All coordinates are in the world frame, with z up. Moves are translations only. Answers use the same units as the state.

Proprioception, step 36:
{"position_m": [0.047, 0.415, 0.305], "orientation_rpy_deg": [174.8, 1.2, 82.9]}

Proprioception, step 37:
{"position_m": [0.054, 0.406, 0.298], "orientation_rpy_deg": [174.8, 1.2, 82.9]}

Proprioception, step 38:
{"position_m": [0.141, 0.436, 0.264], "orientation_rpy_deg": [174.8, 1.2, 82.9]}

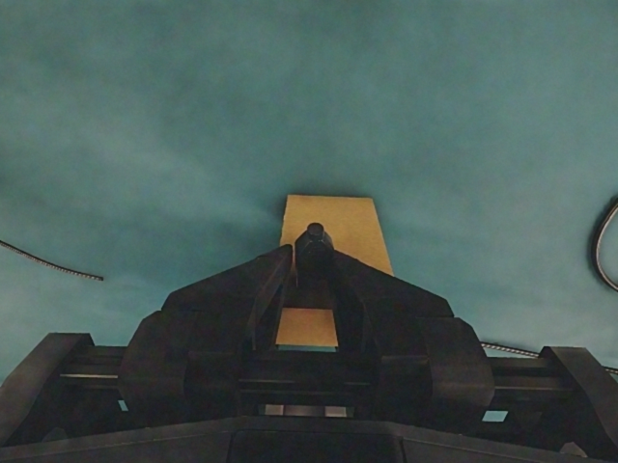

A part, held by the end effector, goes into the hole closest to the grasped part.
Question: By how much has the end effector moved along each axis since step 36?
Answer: [0.094, 0.021, -0.041]
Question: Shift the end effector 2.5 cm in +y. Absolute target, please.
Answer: [0.141, 0.461, 0.264]
